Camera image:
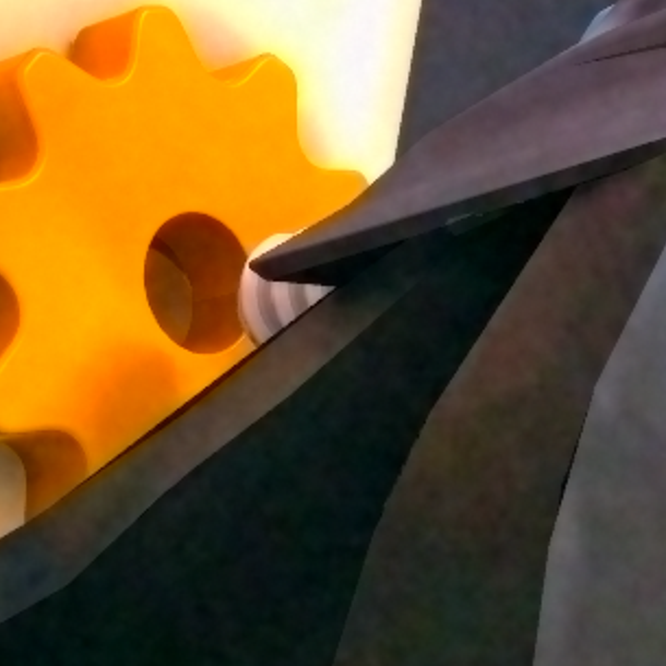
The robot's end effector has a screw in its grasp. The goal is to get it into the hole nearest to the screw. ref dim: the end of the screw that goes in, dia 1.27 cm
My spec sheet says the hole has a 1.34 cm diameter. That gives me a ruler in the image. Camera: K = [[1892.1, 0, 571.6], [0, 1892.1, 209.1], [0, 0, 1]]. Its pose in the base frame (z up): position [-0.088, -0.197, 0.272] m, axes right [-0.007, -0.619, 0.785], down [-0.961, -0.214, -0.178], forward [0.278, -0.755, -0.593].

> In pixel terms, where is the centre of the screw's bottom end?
(276, 294)
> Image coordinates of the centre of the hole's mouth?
(201, 282)
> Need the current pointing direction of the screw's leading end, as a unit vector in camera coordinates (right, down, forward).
[-0.77, 0.16, 0.62]
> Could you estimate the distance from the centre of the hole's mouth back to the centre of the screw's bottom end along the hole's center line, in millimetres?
12.2 mm
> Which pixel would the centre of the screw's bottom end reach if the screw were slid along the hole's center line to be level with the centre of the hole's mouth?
(186, 314)
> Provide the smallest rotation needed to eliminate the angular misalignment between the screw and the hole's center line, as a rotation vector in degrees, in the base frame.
[1, 1, 0]
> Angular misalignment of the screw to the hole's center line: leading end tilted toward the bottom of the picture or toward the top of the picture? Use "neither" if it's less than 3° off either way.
neither
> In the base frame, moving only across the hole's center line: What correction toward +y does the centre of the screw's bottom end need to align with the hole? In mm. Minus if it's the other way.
-1.6
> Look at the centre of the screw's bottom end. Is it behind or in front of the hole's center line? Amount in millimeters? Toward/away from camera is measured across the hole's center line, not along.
In front, 2.7 mm
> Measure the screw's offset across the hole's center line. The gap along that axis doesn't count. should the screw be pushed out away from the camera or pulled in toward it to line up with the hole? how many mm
pushed out away from the camera, 2.7 mm
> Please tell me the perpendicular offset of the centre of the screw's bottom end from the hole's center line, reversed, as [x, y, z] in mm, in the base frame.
[3.4, -1.6, 0.0]
